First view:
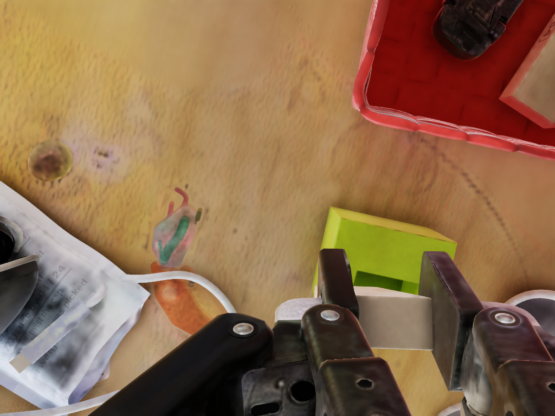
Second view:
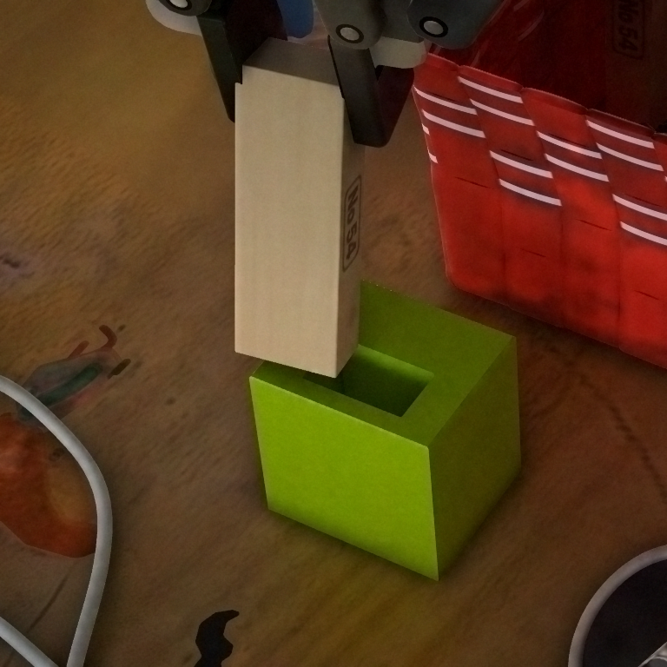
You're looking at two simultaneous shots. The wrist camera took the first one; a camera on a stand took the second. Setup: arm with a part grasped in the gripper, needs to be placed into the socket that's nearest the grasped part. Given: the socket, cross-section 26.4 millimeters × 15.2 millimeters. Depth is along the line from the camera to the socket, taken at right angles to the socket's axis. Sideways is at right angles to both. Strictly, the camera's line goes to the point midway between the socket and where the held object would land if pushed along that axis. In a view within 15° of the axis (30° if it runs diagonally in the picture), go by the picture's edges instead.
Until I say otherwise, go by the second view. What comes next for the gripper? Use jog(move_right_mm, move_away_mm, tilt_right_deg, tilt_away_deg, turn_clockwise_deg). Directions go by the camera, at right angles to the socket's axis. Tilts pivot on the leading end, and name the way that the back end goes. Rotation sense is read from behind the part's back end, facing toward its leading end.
jog(15.5, -5.1, -7, -9, 10)

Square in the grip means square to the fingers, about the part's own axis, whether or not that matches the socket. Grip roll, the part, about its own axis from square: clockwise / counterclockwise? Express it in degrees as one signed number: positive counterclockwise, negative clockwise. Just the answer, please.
-1
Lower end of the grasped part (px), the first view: [345, 303]
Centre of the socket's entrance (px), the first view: [384, 295]
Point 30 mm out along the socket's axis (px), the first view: [400, 316]
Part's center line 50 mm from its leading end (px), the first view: [370, 314]
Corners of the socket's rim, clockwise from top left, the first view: [356, 270], [421, 284], [412, 320], [348, 307]
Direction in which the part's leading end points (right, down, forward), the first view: [-0.04, 0.09, 0.99]
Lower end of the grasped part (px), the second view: [296, 349]
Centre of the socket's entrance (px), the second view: [368, 375]
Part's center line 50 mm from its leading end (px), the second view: [300, 160]
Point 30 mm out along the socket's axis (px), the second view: [359, 280]
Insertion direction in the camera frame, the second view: [0.08, 0.71, 0.70]
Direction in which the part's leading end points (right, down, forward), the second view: [-0.02, 0.82, 0.58]
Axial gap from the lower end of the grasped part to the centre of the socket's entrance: 5.8 mm
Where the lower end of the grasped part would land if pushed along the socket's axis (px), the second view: [298, 367]
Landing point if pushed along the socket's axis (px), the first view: [344, 299]
